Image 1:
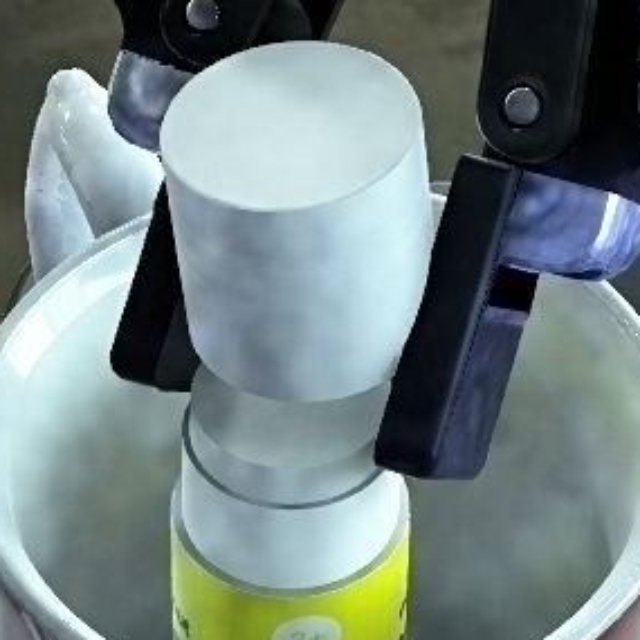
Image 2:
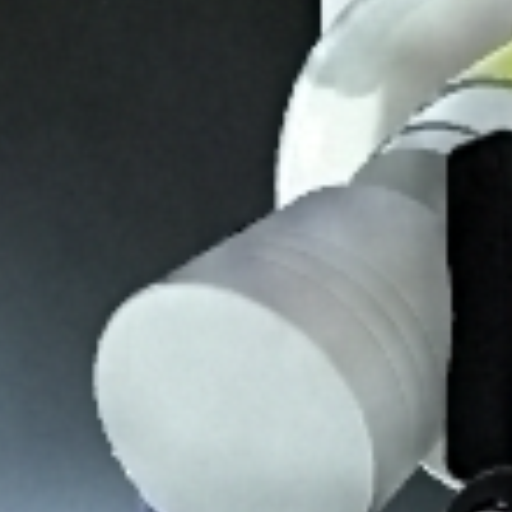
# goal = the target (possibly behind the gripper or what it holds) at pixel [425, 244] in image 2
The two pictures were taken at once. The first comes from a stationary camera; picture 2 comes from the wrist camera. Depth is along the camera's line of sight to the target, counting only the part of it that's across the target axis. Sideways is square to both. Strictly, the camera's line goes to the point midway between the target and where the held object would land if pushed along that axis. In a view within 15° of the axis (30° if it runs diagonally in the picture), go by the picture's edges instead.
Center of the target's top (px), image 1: (291, 390)
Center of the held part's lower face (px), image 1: (315, 312)
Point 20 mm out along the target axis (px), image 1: (292, 271)
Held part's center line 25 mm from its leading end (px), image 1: (294, 154)
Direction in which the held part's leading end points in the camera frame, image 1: [0.07, 0.79, 0.61]
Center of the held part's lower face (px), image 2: (371, 310)
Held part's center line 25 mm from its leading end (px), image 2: (251, 410)
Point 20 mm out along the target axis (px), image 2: (334, 319)
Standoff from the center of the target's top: 12.0 mm
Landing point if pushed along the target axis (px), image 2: (423, 266)
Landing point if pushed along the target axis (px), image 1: (314, 382)

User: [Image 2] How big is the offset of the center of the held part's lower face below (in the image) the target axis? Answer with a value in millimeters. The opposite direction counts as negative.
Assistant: +1.8

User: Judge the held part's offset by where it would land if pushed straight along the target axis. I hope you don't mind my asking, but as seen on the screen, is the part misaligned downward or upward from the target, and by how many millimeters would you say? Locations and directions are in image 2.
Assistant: Downward, 1.8 mm

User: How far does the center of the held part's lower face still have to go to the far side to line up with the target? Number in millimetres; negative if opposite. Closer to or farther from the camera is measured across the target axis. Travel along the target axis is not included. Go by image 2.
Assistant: -2.5

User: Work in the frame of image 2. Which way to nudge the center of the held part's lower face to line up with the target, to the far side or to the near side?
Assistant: Near side

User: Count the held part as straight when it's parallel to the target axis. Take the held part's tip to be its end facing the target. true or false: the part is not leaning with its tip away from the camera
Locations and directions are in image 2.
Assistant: false
